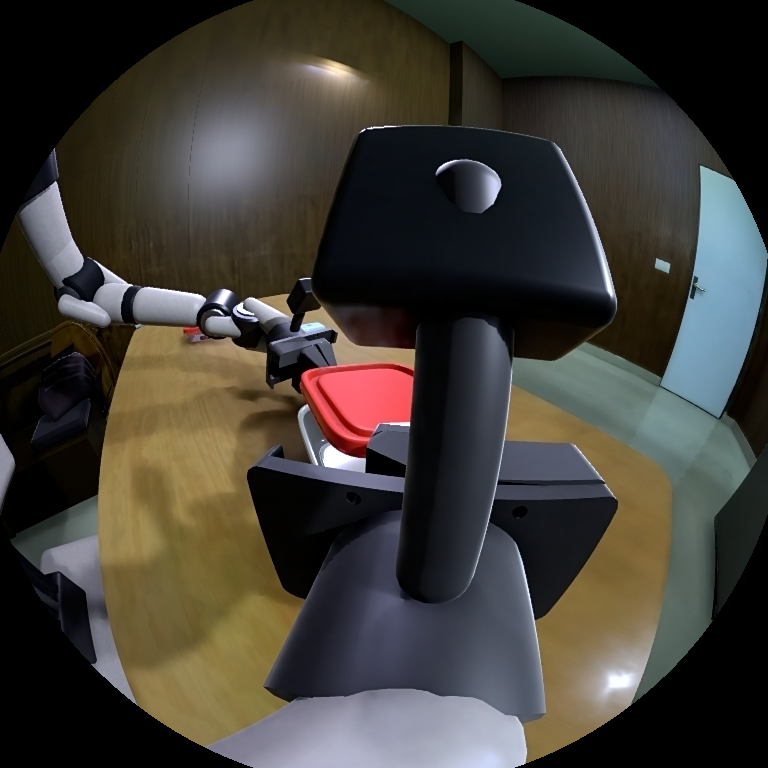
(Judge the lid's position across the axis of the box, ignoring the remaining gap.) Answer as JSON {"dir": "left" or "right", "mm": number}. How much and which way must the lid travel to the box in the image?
{"dir": "left", "mm": 7.0}
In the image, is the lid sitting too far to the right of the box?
Yes
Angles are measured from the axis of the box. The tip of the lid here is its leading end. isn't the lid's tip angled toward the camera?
yes
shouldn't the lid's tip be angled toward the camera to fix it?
no
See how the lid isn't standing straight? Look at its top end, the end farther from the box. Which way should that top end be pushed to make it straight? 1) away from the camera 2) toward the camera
2
